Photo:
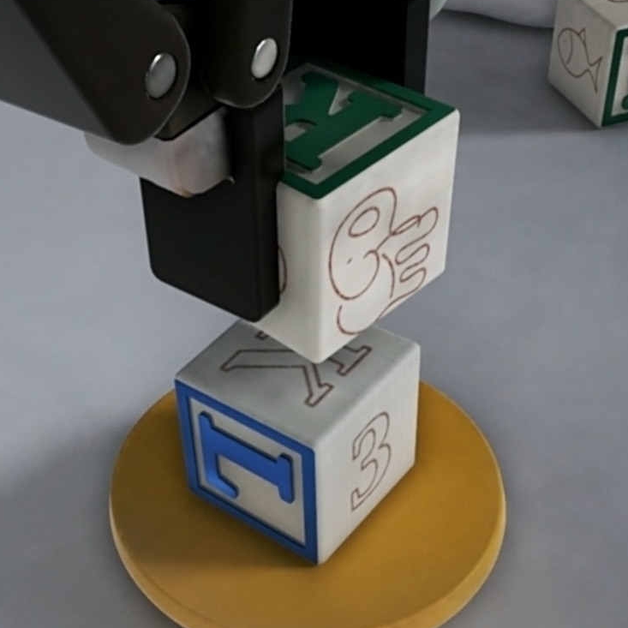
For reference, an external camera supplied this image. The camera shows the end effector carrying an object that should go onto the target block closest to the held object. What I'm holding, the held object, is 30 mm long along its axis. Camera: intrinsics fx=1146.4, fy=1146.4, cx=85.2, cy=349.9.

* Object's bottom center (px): (311, 278)
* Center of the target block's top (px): (295, 358)
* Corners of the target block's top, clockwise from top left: (169, 374), (277, 280), (424, 342), (317, 450)
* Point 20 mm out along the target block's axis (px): (291, 265)
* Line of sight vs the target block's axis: 48 deg
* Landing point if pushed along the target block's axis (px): (313, 344)
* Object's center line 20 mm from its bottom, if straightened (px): (308, 175)
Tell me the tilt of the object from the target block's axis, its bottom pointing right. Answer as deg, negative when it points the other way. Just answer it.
-1
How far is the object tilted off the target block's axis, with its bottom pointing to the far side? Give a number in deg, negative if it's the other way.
1
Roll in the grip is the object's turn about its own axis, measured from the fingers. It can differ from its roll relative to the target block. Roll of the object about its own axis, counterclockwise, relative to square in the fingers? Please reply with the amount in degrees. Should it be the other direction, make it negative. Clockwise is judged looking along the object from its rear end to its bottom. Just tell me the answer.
-7
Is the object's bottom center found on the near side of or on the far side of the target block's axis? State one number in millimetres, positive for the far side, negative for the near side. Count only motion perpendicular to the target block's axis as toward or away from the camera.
3
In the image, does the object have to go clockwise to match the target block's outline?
No.
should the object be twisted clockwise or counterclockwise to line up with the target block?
counterclockwise
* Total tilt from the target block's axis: 2 deg
